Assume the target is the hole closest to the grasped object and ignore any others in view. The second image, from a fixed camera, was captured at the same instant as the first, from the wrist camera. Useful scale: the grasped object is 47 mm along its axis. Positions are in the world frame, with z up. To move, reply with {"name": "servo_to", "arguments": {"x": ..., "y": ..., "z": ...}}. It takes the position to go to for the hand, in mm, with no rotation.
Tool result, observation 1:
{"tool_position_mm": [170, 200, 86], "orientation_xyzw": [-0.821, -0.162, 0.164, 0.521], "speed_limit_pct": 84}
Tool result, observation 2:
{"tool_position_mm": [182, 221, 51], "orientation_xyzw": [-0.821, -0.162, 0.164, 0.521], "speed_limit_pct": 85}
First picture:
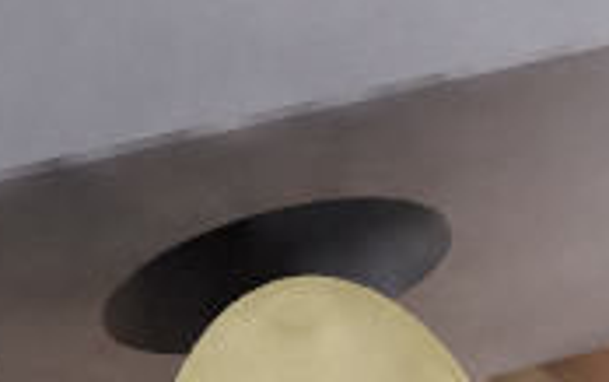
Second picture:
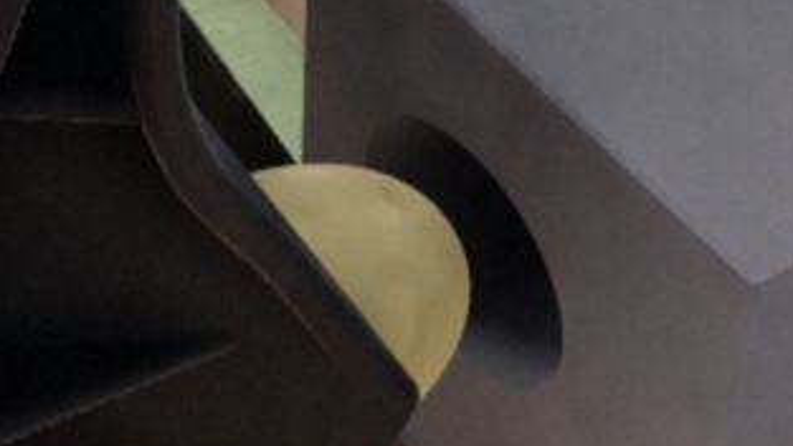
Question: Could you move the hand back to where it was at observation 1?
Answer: {"name": "servo_to", "arguments": {"x": 170, "y": 200, "z": 86}}
